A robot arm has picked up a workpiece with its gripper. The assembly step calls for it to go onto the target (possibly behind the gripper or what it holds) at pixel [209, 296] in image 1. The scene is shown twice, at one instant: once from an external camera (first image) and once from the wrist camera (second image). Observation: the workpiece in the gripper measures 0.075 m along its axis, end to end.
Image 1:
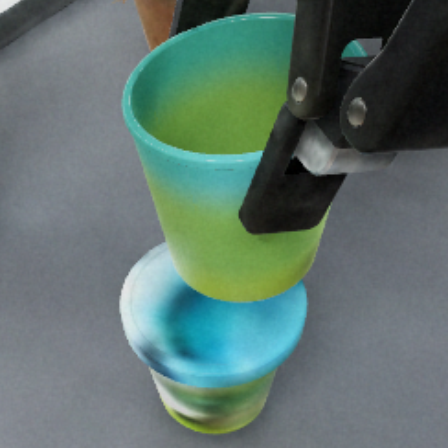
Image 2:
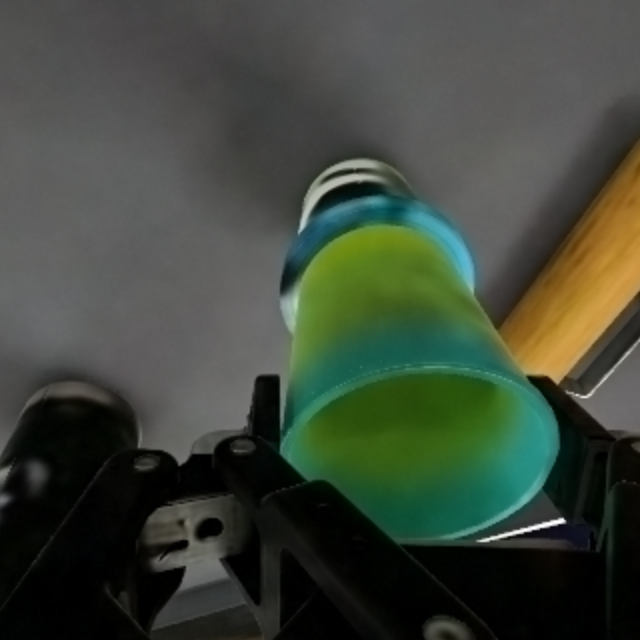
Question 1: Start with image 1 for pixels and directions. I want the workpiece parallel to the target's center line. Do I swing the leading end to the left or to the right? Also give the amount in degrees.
left, 2°
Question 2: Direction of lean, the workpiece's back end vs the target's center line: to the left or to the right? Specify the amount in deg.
left, 2°
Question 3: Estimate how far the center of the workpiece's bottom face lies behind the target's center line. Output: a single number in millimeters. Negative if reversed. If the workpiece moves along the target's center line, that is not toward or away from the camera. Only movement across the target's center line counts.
8.5
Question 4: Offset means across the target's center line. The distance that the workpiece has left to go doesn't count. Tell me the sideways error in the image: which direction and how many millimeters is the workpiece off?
Right, 11.6 mm
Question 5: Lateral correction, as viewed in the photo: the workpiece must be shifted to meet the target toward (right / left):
Left
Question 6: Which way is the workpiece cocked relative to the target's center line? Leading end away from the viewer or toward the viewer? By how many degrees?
away, 1°
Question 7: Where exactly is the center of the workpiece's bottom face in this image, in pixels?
[241, 249]
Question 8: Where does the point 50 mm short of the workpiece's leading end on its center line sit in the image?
[239, 147]
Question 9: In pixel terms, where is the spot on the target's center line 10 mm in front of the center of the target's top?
[209, 280]
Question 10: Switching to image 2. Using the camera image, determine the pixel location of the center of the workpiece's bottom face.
[375, 291]
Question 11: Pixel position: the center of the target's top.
[376, 297]
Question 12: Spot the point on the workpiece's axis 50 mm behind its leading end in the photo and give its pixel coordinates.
[398, 395]
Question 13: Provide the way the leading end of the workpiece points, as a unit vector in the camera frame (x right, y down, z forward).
[0.02, -0.64, 0.77]
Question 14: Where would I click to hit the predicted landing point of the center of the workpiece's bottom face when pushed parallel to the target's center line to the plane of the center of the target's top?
[369, 265]
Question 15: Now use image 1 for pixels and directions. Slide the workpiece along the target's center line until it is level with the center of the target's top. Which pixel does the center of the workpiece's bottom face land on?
[239, 279]
